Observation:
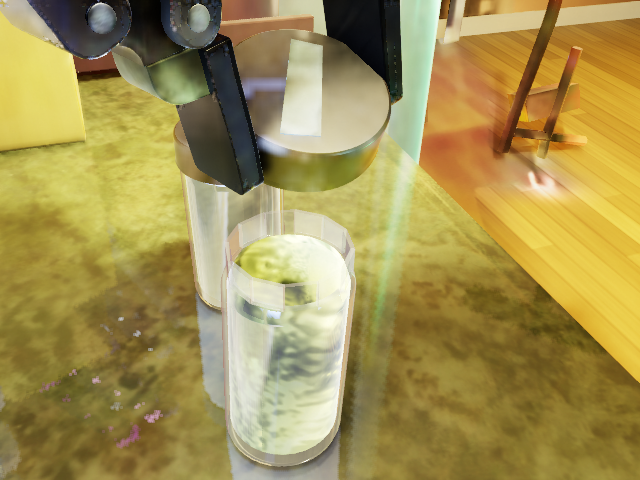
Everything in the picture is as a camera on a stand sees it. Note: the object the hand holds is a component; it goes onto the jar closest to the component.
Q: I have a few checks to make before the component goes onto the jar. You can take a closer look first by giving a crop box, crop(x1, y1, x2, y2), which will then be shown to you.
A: crop(190, 30, 500, 340)
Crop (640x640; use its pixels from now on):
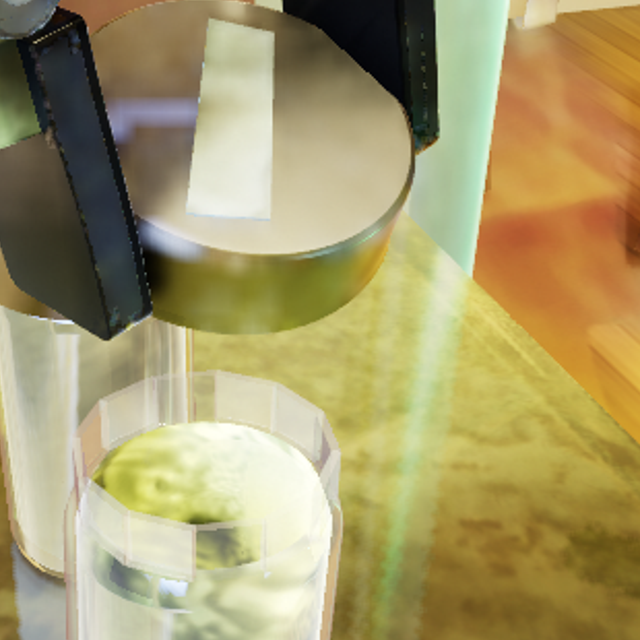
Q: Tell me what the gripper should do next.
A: Swing the component's upper end 9° left and 21° away from the camera, pivoting on its leading end. Move the component 2 mm left and 1 mm towards the camera. Then push it straight on.
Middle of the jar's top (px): [205, 444]
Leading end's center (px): [219, 194]
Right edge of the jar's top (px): [340, 444]
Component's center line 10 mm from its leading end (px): [233, 138]
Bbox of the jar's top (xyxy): [71, 370, 339, 531]
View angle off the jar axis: 53°
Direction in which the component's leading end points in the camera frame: [-0.20, 0.54, 0.82]
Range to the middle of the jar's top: 19.1 cm
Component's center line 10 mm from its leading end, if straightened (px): [220, 121]
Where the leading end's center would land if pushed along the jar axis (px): [217, 441]
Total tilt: 22°
